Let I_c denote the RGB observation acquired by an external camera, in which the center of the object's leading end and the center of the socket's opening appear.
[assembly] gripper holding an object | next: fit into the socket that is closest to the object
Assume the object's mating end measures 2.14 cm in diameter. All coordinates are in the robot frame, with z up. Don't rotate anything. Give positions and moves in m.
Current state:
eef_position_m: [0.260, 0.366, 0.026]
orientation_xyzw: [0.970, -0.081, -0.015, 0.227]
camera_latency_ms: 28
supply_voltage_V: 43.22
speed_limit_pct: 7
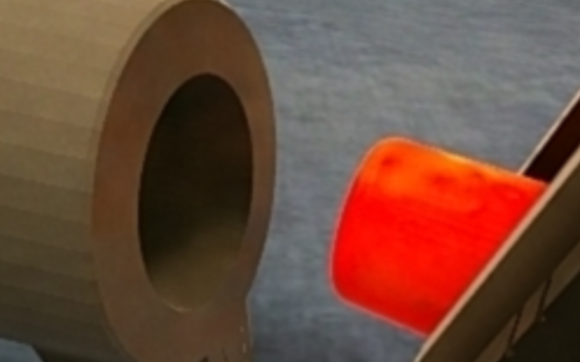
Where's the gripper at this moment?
[0.260, 0.366, 0.026]
